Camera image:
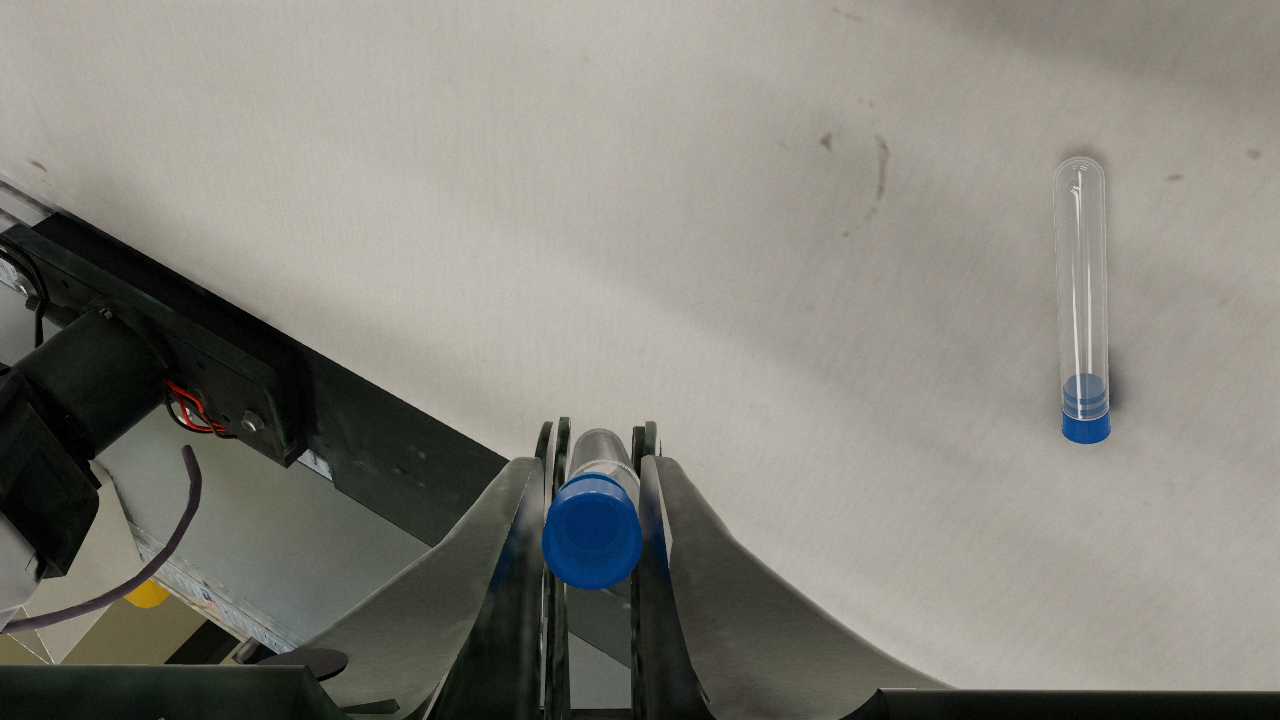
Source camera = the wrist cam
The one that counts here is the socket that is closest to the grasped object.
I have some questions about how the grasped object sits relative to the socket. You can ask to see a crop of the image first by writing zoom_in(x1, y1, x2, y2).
zoom_in(510, 400, 690, 580)
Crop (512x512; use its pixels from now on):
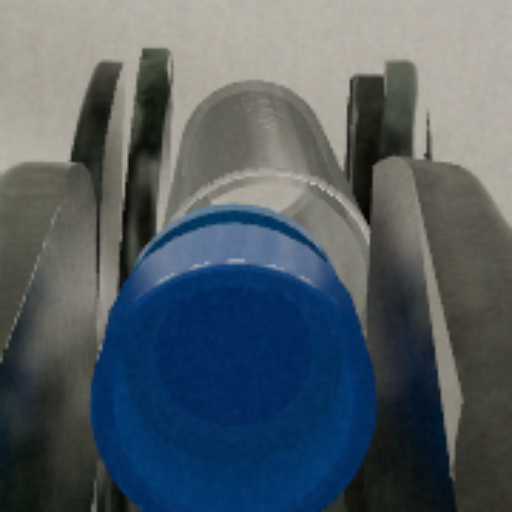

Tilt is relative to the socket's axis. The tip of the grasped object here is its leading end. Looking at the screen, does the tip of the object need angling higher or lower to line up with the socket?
Lower

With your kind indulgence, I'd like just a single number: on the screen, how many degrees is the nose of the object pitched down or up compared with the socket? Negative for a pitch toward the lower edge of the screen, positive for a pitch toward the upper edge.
+8°

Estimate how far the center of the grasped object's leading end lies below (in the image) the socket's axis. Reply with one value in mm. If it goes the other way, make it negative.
0

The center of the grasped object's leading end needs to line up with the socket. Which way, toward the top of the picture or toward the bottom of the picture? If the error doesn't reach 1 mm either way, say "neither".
neither

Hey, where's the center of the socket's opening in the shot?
(267, 283)

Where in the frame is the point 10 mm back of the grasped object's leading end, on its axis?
(233, 360)

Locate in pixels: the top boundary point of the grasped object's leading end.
(233, 196)

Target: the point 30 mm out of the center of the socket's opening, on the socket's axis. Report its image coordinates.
(278, 383)

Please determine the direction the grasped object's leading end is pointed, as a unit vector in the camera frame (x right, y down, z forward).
[-0.05, -0.13, 0.99]

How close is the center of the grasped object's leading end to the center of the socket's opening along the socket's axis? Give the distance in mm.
Can't tell exactly when looking along the axis: probably 0 to 15 mm. A side view would settle it.

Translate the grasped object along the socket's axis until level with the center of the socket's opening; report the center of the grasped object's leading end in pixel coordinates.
(232, 289)

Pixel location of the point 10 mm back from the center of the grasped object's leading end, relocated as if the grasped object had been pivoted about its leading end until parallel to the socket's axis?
(233, 333)
